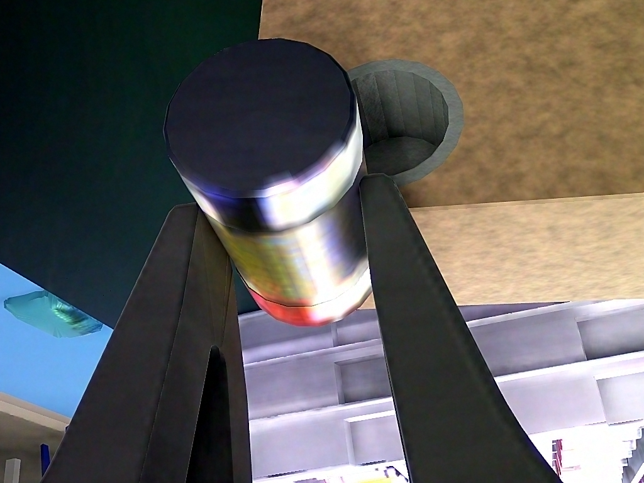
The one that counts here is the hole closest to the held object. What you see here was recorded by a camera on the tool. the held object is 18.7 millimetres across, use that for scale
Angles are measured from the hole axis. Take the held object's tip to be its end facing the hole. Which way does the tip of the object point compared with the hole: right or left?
Left
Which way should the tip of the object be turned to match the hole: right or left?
Right
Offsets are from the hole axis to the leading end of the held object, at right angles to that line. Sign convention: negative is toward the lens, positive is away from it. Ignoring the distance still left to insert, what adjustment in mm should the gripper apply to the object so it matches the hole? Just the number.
19.9
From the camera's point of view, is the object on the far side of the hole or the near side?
The near side
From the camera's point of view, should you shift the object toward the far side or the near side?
The far side
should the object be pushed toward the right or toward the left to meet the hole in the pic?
toward the right
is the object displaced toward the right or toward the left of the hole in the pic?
toward the left
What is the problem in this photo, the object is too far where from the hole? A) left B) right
A
